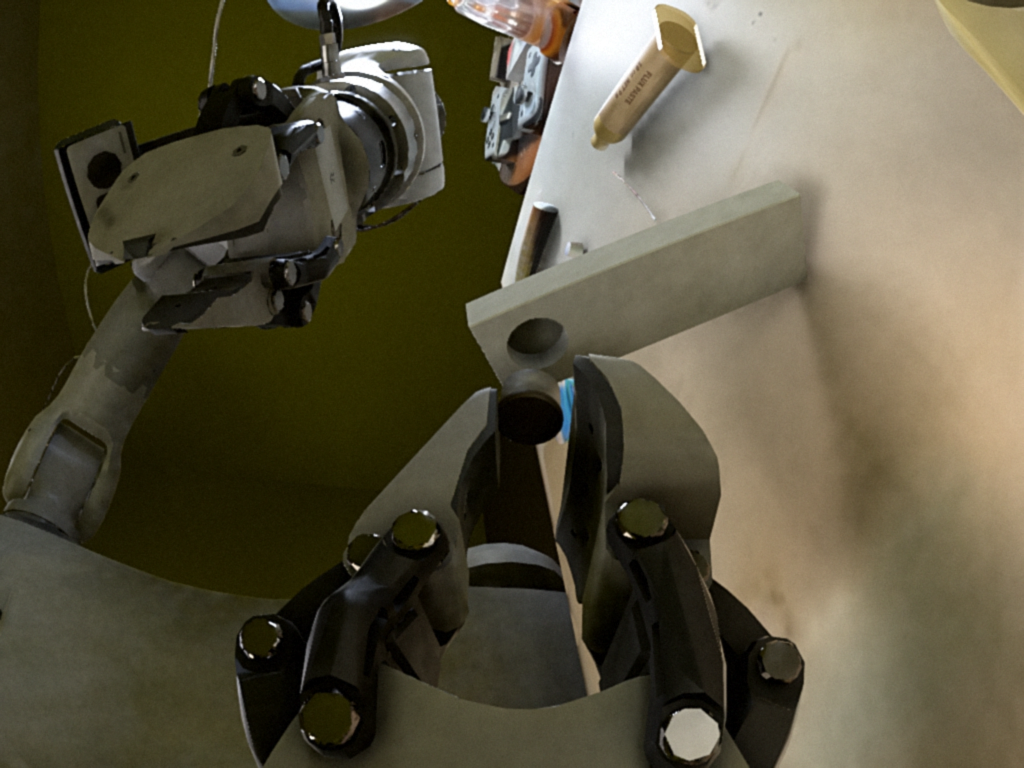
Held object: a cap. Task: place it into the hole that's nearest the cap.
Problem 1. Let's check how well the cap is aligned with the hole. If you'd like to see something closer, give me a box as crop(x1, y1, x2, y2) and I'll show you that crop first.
crop(420, 280, 610, 470)
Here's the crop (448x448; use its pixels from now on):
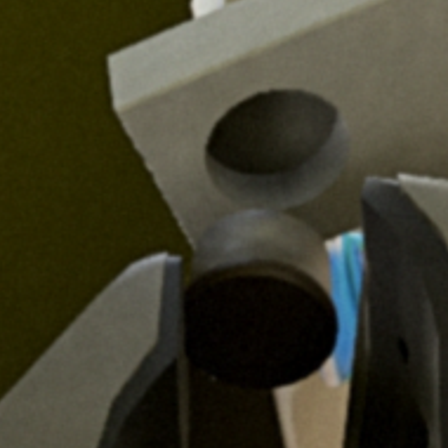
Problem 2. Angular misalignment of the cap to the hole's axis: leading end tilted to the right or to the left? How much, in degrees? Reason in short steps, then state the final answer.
Leading end at [261, 265]
10 mm back along its center line: [256, 327]
If it were straight, that would be at [277, 329]
The difference has a component of 19.5 px to the left
At about 9.95 px/mm, that's 19.5 / 9.95 = 2.0 mm
Its back end leans asin(2.0 / 10) = 12° that way, so its leading end points to the right
Final answer: Right, 12 deg
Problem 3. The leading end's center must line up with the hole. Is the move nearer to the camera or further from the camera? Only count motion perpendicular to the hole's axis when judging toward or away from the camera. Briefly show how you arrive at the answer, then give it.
Leading end at [261, 265], hole at [277, 151]
Gap along the axis ≈ 8.4 mm
Pushed straight in, it lands at [249, 217]
Its miss has a component of 55.9 px further from the camera
Scale that way ≈ 7.2 px/mm
Offset = 55.9 / 7.2 = 7.8 mm
Final answer: Nearer
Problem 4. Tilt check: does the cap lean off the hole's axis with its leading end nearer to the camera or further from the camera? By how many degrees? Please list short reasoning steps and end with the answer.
Leading end at [261, 265]
10 mm back along its center line: [256, 327]
If it were straight, that would be at [277, 329]
The difference has a component of 5.2 px nearer to the camera
At about 7.13 px/mm, that's 5.2 / 7.13 = 0.7 mm
Its back end leans asin(0.7 / 10) = 4° that way, so its leading end points further from the camera
Final answer: Further, 4 deg
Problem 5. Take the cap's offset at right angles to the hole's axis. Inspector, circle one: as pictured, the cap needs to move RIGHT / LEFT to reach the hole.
Right
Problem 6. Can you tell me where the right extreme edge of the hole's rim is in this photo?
[349, 131]
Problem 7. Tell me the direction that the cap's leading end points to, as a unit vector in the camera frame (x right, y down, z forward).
[0.07, -0.61, 0.79]
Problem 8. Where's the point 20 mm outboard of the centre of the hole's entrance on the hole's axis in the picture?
[314, 270]
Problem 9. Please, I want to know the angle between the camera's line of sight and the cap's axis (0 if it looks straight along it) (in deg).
39 deg
